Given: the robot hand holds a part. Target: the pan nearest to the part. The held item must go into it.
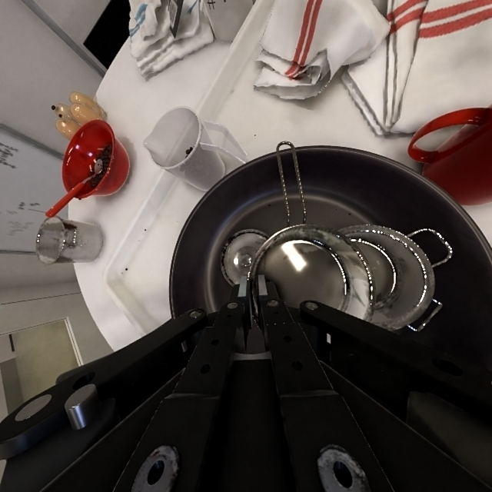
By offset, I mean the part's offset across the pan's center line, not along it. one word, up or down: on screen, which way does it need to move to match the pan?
down

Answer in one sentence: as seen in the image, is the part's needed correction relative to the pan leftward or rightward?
Its needed correction is leftward.

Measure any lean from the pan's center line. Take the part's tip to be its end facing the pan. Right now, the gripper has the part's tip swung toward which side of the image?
Left
